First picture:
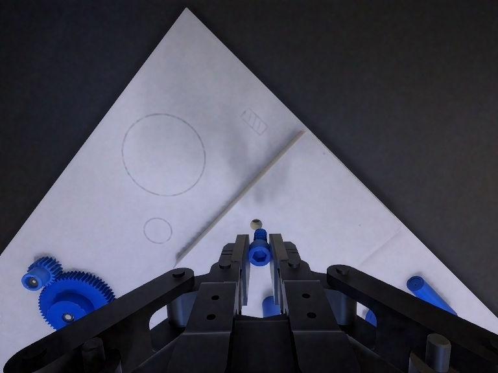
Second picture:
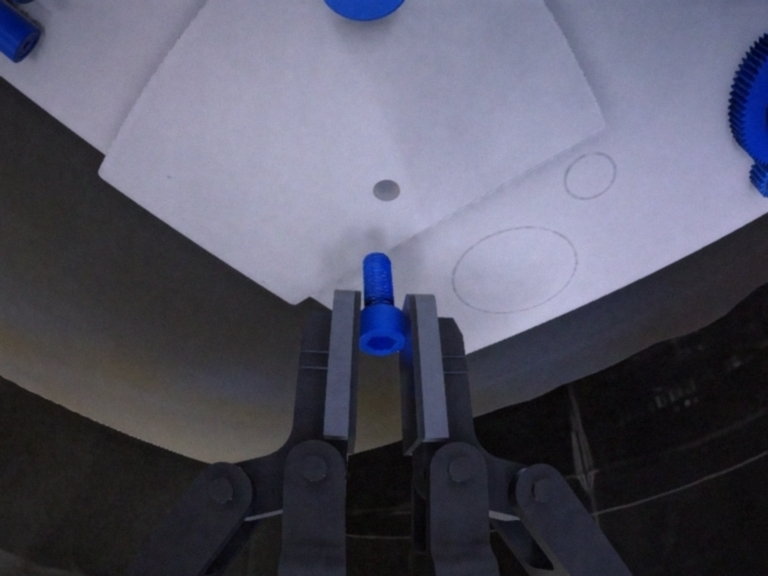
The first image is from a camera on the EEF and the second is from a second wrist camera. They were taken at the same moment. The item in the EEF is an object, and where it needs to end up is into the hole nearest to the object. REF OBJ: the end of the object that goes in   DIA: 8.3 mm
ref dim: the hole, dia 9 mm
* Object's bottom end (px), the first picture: [260, 233]
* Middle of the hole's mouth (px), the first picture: [256, 224]
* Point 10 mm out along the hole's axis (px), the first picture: [256, 230]
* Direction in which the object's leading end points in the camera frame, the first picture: [0.07, -0.28, 0.96]
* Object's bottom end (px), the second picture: [376, 261]
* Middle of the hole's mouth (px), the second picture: [386, 191]
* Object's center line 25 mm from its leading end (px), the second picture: [381, 332]
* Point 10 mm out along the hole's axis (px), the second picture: [386, 209]
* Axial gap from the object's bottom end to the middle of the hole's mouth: 27.5 mm
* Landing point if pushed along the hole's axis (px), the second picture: [378, 204]
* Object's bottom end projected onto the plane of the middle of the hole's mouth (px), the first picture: [259, 217]
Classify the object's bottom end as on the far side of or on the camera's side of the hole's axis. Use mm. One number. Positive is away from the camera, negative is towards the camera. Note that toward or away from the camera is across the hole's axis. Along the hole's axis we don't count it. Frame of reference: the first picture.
-5.9
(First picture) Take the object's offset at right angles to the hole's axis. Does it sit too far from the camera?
No.
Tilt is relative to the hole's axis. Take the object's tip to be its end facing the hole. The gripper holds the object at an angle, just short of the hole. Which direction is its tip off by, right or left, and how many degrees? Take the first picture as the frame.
Right, 4 degrees
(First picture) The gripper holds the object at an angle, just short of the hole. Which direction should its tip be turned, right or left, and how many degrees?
Left, 4 degrees
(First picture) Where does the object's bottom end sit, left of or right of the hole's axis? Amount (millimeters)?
Right, 2.6 mm
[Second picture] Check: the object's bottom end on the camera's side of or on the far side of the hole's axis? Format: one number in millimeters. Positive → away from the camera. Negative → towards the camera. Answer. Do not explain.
5.8
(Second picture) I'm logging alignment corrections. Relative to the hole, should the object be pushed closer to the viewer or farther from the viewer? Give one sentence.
It should be pushed closer to the viewer.
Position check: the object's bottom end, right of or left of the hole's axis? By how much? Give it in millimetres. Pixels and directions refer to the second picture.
Left, 2.8 mm
